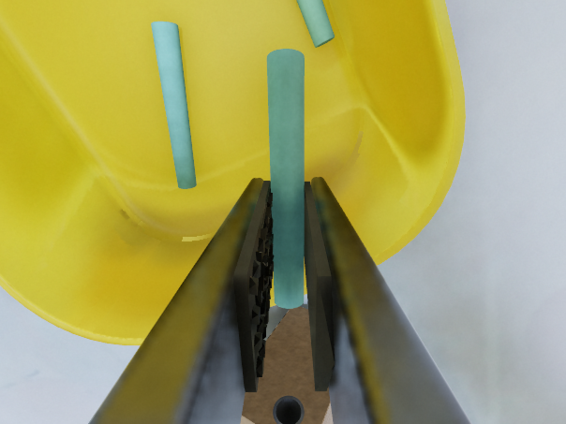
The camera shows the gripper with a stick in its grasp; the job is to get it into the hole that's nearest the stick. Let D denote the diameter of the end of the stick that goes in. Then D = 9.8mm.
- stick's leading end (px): [289, 302]
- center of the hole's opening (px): [288, 411]
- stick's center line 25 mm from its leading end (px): [287, 222]
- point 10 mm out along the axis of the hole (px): [288, 395]
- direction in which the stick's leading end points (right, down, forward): [0.02, 1.00, 0.09]
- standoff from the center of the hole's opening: 65.1 mm

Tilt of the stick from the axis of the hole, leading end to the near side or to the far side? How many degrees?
15.2° to the near side

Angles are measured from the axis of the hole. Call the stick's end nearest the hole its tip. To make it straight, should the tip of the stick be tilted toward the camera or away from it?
The tip should be tilted 15.2° away from the camera.

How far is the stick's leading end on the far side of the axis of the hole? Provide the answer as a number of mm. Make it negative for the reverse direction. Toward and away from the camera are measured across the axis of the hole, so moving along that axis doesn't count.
-8.7
